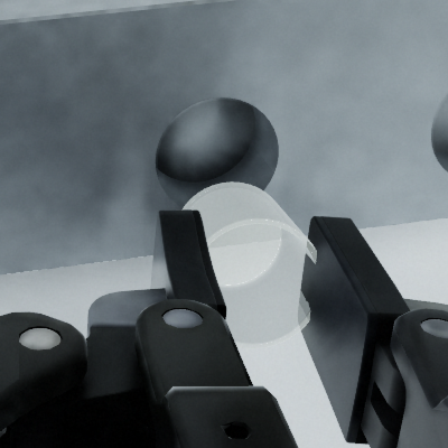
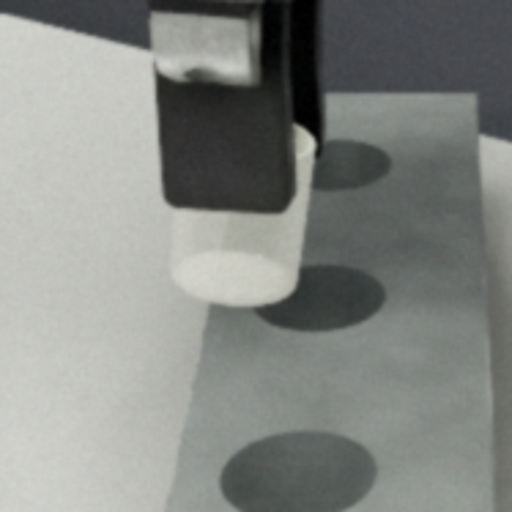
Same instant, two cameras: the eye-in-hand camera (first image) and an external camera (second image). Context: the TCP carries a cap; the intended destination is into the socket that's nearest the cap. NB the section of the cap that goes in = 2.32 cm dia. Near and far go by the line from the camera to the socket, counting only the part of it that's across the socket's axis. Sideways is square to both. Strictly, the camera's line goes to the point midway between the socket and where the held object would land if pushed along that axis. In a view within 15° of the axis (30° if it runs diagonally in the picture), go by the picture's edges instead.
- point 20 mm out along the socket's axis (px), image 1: (243, 198)
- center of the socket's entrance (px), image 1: (217, 157)
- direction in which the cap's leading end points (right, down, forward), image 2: [-0.20, 0.88, 0.44]
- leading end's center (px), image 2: (233, 280)
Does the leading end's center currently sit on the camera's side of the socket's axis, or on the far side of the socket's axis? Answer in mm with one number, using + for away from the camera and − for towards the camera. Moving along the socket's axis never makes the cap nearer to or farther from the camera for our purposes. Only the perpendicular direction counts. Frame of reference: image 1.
+14.0
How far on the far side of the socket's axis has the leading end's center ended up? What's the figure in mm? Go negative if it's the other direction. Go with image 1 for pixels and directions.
+14.0
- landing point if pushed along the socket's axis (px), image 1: (224, 226)
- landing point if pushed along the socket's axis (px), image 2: (236, 301)
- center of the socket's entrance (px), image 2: (319, 297)
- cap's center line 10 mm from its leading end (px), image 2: (238, 231)
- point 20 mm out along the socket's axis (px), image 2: (312, 202)
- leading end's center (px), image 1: (229, 235)
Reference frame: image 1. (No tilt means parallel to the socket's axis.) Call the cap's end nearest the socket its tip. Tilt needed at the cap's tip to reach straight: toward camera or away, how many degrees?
Toward, 10°
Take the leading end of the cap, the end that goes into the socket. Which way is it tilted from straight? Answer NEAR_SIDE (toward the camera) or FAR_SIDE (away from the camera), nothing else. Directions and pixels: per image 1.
FAR_SIDE
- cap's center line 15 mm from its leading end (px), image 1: (242, 259)
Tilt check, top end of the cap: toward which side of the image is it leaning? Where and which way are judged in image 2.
Right
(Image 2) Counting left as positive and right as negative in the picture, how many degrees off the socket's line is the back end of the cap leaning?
-10°
